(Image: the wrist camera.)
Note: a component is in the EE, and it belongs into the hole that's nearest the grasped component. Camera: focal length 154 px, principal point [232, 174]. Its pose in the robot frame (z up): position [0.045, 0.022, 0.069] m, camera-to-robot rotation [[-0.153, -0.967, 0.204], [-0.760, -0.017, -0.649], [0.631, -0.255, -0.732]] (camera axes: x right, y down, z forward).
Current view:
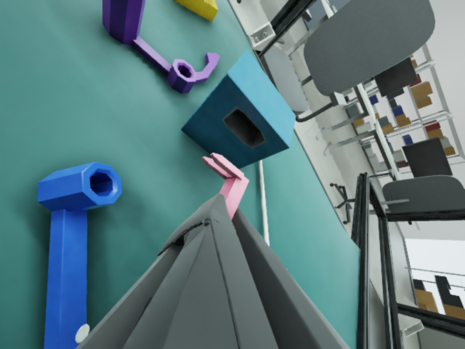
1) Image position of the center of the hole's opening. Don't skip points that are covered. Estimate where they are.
[244, 130]
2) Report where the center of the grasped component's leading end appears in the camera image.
[227, 167]
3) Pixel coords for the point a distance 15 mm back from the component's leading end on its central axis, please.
[213, 193]
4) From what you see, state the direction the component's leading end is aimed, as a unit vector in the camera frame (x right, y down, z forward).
[0.42, -0.83, 0.38]
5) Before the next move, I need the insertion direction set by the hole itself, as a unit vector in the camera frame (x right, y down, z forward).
[0.32, -0.77, 0.55]
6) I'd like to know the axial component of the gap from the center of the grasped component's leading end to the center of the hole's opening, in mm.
34 mm
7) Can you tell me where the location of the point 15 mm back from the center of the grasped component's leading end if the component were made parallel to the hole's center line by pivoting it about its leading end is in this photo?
[216, 192]
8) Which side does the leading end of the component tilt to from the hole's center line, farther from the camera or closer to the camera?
closer
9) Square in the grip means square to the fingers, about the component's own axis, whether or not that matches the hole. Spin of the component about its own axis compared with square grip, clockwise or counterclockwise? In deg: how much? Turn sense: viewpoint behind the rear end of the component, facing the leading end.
clockwise, 2°
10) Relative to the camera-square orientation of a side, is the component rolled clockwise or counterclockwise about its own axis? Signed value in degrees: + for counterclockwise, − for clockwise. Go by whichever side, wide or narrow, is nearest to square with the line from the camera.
-26
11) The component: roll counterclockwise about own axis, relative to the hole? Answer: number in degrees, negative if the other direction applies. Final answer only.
-1
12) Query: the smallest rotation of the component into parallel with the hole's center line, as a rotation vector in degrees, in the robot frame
[7, 9, -2]
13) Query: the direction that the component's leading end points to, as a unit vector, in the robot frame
[0.81, -0.55, 0.20]
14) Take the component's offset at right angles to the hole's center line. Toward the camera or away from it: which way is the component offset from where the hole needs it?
Toward
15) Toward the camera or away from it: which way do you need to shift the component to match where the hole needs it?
Away
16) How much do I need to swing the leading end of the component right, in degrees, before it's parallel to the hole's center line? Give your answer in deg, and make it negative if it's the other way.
-3
